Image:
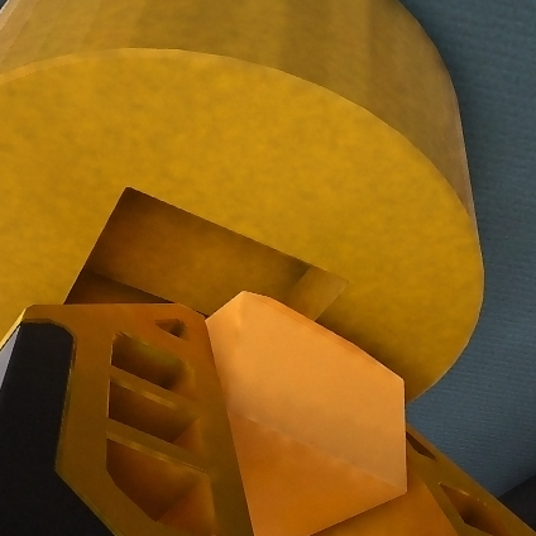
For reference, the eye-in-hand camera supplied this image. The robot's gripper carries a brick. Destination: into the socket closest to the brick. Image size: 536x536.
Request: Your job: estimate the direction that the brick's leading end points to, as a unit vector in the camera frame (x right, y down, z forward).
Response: [0.04, -0.74, 0.68]

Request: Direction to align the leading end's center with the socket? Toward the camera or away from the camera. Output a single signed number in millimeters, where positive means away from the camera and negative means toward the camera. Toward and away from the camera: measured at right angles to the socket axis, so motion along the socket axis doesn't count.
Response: -6

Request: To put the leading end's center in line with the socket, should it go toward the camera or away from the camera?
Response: Toward

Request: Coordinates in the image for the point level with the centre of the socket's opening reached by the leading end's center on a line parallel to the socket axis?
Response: [269, 336]

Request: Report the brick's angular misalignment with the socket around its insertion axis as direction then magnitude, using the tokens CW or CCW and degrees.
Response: CW 10

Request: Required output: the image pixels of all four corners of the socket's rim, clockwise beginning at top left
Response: [126, 185], [351, 281], [246, 393], [51, 326]

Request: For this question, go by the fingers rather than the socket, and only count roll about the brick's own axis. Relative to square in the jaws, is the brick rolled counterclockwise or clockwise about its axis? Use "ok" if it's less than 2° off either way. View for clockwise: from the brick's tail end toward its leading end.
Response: Clockwise

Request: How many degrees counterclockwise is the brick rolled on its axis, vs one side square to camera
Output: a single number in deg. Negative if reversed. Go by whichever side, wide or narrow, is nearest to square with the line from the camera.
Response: -34

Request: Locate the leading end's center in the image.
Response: [267, 356]

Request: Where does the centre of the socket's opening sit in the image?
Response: [195, 304]

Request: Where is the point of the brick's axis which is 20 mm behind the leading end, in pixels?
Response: [254, 465]

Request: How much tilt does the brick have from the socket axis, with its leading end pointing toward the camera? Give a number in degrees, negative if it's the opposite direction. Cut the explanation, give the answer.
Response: 1
